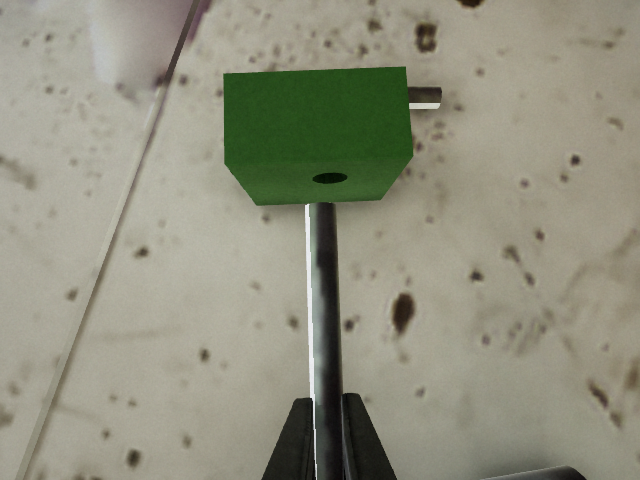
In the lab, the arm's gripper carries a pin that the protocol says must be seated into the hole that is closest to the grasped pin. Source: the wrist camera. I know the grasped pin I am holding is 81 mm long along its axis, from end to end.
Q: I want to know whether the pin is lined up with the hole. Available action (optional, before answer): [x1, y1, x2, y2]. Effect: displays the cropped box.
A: [230, 130, 460, 360]
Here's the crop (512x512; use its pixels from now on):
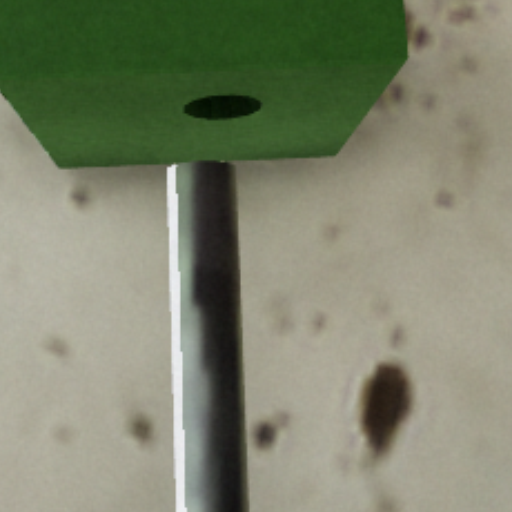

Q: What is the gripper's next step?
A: Shift the pin 3 mm right and 12 mm away from the camera. Then slide it straight in.

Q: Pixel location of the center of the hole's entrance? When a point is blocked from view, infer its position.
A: x=222, y=107

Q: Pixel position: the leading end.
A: x=201, y=169

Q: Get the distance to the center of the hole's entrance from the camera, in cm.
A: 11.6 cm

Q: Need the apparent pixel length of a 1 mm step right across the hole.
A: 6.7

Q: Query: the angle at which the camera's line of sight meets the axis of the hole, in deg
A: 72

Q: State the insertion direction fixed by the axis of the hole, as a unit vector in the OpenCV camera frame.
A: [-0.05, -0.99, 0.13]

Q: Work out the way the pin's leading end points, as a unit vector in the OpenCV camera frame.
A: [-0.03, -0.99, 0.13]

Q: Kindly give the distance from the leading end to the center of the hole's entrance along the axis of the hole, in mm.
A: 12

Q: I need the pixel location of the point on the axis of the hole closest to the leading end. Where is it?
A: x=226, y=187

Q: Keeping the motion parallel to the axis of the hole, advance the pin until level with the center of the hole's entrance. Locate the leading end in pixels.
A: x=197, y=80
